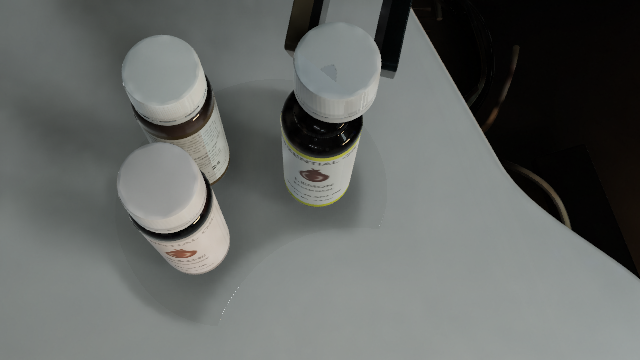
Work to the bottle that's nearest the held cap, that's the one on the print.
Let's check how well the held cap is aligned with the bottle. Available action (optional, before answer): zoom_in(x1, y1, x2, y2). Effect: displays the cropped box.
zoom_in(250, 10, 420, 180)
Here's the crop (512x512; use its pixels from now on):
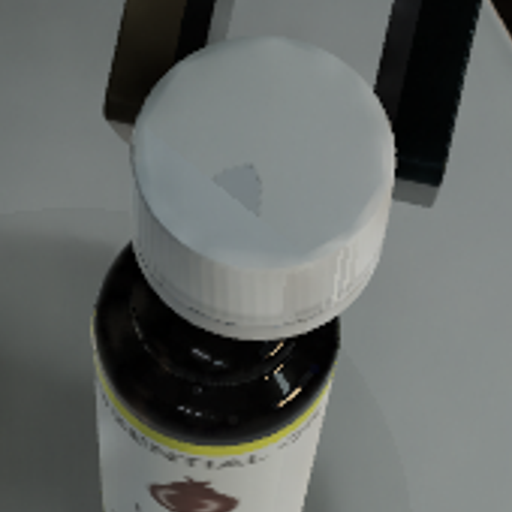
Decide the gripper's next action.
Shift the held cap 2.7 mm left. Then push it straight on.
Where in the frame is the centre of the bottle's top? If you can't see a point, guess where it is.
(220, 285)
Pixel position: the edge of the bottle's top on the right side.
(308, 294)
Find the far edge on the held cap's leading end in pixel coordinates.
(268, 110)
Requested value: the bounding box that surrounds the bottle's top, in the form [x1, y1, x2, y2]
[133, 203, 307, 367]
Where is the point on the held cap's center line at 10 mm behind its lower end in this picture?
(261, 170)
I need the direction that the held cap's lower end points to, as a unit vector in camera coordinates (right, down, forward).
[-0.02, 0.31, 0.95]
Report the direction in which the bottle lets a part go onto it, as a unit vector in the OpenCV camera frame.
[-0.03, 0.28, 0.96]
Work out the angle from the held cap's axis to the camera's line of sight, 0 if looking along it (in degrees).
25.3°
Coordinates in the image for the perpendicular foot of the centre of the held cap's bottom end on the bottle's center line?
(225, 220)
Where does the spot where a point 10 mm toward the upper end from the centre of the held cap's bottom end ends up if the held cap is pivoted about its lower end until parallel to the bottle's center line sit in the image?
(263, 173)
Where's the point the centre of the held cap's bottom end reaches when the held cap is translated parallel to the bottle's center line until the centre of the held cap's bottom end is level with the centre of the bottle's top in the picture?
(249, 288)
